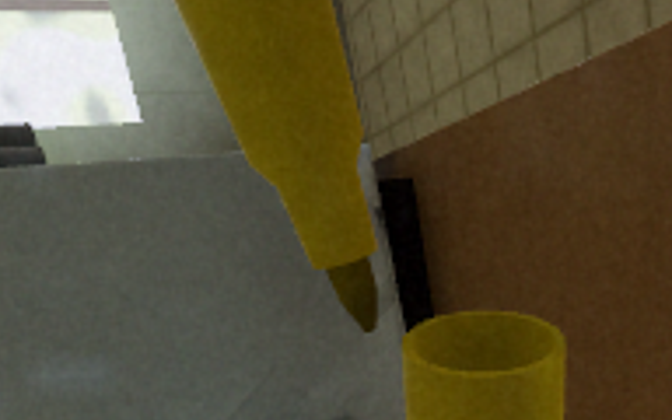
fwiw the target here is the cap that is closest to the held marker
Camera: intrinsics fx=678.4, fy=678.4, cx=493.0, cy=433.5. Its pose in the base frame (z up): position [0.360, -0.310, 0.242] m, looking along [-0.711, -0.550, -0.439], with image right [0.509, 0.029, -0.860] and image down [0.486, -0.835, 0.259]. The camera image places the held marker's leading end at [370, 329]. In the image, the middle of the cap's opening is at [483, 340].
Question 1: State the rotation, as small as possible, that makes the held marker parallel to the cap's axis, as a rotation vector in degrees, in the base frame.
[-10, 0, -10]

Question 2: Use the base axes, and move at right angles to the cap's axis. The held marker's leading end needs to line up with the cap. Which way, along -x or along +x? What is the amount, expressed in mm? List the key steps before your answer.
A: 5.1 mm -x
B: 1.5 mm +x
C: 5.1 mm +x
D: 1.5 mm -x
Move right ≈ 9.0 mm, along [0.41, 0.03, -0.91]
Move farther from the camera ≈ -1.6 mm, along [-0.91, -0.04, -0.41]
x: 9.0 × 0.41 + -1.6 × -0.91 = 5.1 mm
Answer: C

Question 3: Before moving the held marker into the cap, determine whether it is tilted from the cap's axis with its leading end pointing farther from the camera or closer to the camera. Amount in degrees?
Closer, 5°

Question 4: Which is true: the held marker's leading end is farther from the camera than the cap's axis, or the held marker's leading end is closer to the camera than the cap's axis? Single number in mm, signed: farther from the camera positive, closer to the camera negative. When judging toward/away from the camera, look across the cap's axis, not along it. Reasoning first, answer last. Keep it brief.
Leading end at [370, 329], cap at [483, 340]
Gap along the axis ≈ 0.7 mm
Pushed straight in, it lands at [371, 338]
Its miss has a component of 8.0 px farther from the camera
Scale that way ≈ 4.94 px/mm
Offset = 8.0 / 4.94 = 1.6 mm
Answer: 1.6

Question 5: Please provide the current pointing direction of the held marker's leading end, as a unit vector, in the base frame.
[0.21, -0.96, -0.19]

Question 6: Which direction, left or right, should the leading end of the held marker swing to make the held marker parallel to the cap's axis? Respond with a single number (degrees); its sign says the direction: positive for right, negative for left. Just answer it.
-13

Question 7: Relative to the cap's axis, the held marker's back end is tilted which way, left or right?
Left

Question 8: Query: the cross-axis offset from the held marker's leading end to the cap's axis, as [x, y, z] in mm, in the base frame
[5.2, 0.4, -7.5]

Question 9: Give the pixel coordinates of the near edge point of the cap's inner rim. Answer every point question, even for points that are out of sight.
[491, 372]

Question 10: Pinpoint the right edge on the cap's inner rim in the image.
[554, 336]

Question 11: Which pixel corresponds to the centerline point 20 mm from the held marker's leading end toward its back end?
[274, 54]

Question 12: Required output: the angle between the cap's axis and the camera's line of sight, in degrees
66°

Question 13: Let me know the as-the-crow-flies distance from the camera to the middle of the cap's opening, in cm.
5.5 cm

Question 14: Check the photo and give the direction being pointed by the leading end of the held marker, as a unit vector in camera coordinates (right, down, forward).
[0.24, 0.86, 0.46]

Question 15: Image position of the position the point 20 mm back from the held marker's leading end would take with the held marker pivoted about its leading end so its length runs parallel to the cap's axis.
[338, 44]

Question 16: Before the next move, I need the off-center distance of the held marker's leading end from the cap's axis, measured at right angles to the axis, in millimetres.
9.2 mm
